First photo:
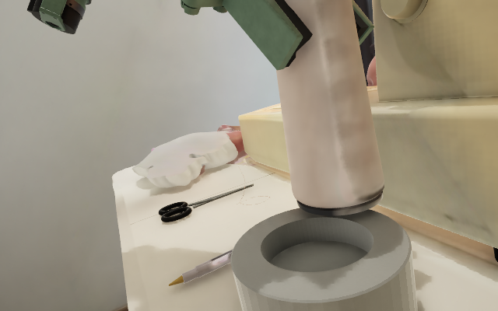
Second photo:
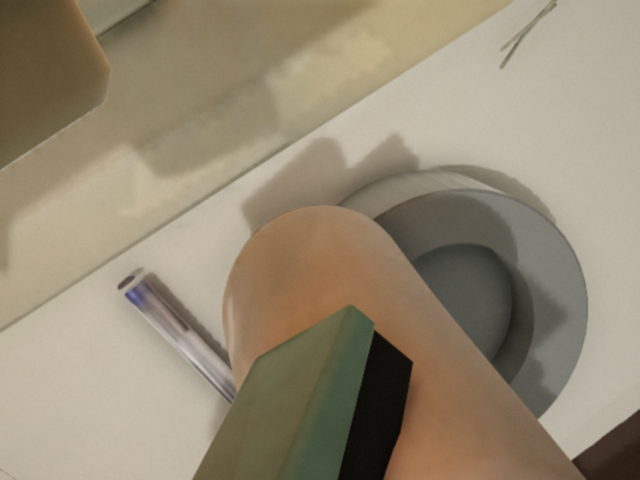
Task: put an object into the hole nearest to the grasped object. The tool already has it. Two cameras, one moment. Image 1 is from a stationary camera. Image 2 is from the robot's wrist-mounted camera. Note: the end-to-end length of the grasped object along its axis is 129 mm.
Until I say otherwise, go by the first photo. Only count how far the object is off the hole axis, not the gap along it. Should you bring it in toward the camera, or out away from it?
In toward the camera
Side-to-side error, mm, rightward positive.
17.2 mm
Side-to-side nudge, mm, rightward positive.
-17.2 mm
